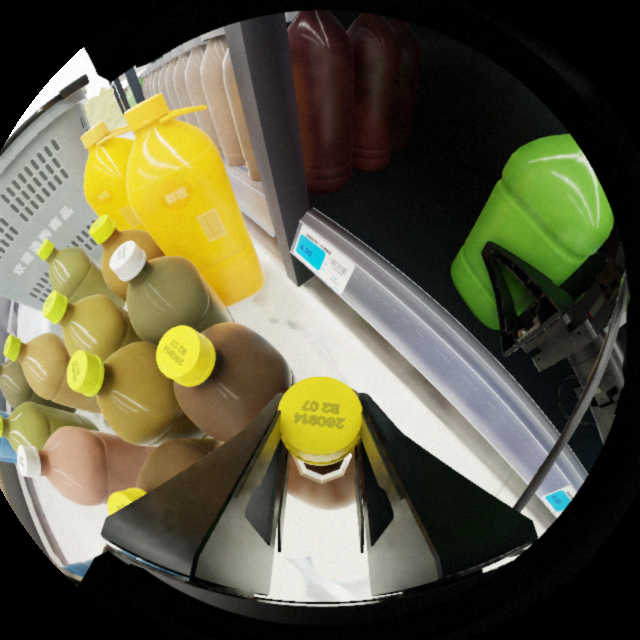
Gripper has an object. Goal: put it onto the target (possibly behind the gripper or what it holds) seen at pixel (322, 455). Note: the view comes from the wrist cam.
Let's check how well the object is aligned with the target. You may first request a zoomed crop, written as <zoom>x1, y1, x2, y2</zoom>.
<zoom>190, 350, 400, 560</zoom>
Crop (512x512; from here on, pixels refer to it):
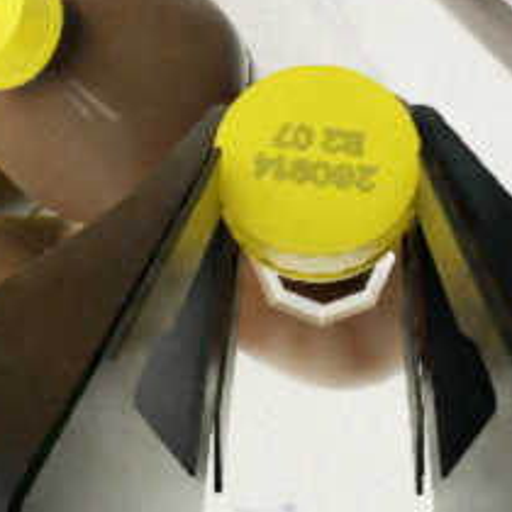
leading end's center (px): (318, 187)
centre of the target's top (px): (321, 258)
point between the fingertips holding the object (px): (318, 137)

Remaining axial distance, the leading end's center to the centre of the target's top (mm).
Can't tell exactly from nearly end-on: about 2 to 14 mm. A look from the side would settle it.
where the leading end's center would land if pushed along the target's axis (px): (320, 188)
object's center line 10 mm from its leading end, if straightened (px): (314, 187)

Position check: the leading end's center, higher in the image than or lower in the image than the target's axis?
higher

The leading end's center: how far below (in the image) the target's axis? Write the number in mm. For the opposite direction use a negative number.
-12.7

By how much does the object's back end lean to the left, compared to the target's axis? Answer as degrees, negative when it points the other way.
-2

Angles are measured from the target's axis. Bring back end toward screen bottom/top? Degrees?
Toward screen bottom, 16°

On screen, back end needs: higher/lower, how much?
Lower, 16°
